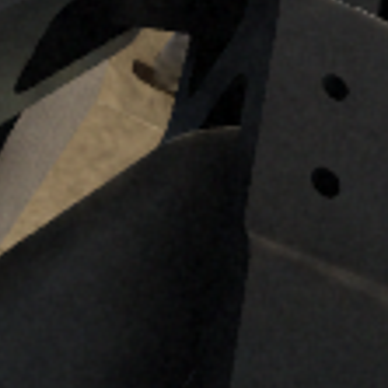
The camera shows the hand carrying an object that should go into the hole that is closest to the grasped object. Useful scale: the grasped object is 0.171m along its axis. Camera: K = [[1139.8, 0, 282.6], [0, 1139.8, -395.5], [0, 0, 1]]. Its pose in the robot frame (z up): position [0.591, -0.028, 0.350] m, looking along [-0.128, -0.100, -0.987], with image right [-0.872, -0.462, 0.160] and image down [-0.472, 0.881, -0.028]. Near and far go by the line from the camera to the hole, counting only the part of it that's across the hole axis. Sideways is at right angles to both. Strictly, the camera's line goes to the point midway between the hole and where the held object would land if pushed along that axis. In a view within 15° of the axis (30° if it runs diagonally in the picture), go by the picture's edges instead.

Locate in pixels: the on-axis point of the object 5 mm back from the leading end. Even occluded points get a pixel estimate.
(177, 72)
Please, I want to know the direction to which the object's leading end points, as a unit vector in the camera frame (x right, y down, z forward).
[-0.43, 0.72, 0.55]
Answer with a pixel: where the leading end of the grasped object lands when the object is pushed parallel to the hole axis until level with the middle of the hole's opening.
(162, 92)
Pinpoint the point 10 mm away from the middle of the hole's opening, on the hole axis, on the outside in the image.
(183, 46)
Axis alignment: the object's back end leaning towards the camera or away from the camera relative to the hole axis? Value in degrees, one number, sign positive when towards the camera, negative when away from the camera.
+12
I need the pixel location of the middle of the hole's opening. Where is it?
(159, 81)
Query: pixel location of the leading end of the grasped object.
(167, 85)
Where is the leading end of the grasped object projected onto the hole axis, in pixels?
(164, 74)
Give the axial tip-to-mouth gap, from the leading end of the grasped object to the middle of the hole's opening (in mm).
2 mm
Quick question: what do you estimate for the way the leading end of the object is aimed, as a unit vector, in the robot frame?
[-0.04, 0.77, -0.63]
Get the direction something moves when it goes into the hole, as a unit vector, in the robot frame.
[0.00, 0.89, -0.46]
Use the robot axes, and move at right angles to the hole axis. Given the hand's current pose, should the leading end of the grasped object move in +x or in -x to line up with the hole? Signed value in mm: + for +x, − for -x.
+1
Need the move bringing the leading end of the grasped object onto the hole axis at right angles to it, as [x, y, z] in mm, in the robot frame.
[1.0, -1.1, -2.1]
